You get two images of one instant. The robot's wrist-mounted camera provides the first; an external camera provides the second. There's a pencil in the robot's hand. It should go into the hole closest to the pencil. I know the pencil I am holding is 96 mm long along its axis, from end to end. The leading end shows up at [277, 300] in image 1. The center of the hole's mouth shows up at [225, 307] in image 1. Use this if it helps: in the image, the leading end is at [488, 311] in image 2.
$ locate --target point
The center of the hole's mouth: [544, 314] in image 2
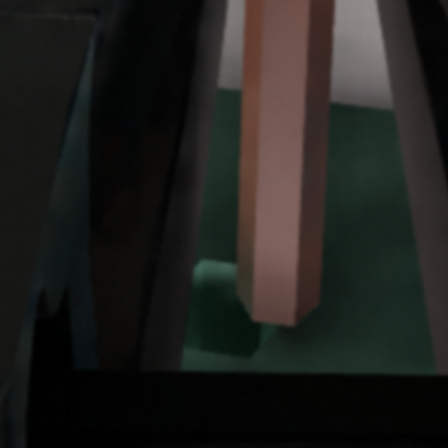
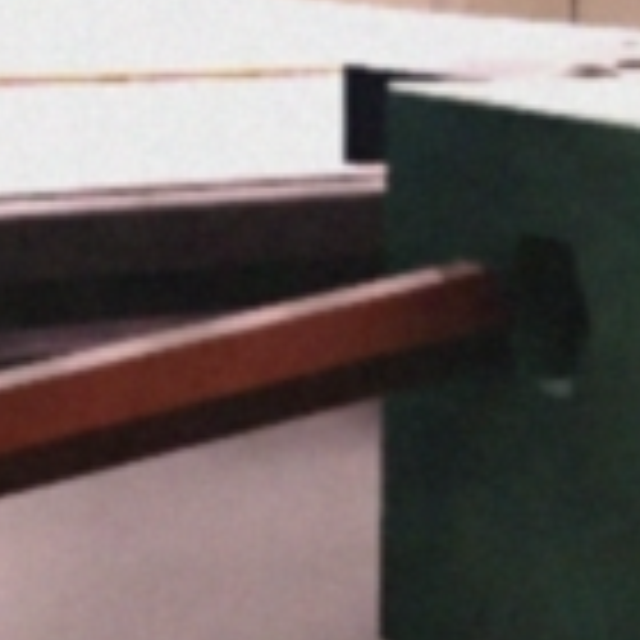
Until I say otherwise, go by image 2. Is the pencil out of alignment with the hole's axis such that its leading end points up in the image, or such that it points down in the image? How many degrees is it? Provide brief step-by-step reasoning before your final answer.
Leading end at [488, 311]
20 mm back along its center line: [197, 384]
If it were straight, that would be at [191, 334]
The difference has a component of 50.0 px down in the image
At about 17.28 px/mm, that's 50.0 / 17.28 = 2.9 mm
Its rear end leans asin(2.9 / 20) = 8° that way, so its leading end points up in the image
Answer: up, 8 degrees

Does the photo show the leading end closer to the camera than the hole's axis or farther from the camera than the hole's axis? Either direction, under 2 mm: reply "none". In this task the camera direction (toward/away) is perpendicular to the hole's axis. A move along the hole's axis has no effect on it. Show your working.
Image 2: leading end at [488, 311], hole at [544, 314]
Image 1: leading end at [277, 300], hole at [225, 307]
Let g be the gap along the axis, d the offset away from image 2's camera, and s the offset downward in image 2
s ≈ -0.5 mm
In image 2 it looks 3.5 mm out along the axis: 0.85 g + 0.53 d = 3.5
In image 1 it looks 4.3 mm across the axis (right is positive): 1.0 d - 0.06 s = 4.3
Solving: g = 1.5 mm, d = 4.3 mm
Answer: farther

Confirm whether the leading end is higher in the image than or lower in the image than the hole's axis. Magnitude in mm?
higher, 0.5 mm

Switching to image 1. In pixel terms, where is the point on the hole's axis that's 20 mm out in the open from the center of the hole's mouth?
[231, 141]

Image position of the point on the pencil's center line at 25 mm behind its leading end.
[289, 56]

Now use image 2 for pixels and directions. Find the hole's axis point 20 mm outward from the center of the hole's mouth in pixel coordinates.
[247, 338]

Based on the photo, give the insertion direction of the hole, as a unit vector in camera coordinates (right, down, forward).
[0.80, -0.04, 0.60]

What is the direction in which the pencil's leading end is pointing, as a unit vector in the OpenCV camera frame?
[0.78, -0.18, 0.59]

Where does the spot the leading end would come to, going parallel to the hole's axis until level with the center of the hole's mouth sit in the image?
[507, 309]

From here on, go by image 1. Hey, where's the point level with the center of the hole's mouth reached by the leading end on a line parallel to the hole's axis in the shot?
[276, 311]
